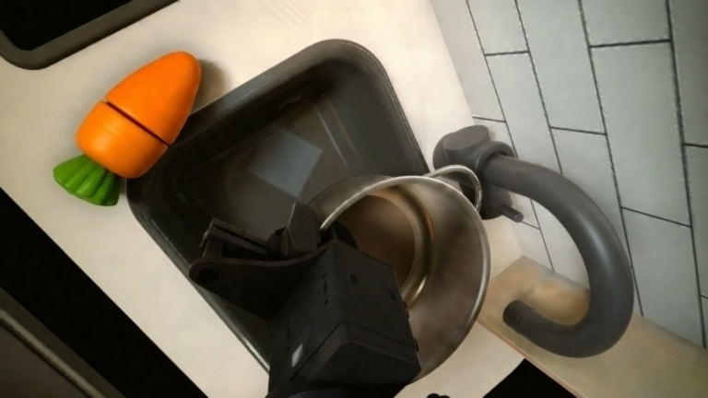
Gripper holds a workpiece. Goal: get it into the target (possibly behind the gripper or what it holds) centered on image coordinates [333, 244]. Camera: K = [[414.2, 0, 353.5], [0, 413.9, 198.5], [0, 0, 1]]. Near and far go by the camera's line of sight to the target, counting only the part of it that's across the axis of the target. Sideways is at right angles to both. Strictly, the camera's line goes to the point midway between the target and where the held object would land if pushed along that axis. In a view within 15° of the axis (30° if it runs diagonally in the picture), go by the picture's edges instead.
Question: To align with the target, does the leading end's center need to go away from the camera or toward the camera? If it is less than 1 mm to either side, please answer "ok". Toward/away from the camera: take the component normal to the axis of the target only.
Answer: Toward
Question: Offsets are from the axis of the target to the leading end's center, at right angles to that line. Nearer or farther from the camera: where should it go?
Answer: nearer
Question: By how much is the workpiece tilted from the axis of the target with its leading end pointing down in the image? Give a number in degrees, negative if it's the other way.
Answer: 3
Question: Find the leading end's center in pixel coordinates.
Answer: x=360, y=257
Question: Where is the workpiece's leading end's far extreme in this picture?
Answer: x=404, y=298
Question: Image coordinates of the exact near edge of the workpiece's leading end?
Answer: x=309, y=209
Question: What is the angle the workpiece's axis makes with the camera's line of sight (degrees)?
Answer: 33°
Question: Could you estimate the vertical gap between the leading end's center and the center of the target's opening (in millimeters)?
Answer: 27.1 mm
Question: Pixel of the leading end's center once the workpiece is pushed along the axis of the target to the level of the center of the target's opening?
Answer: x=344, y=243
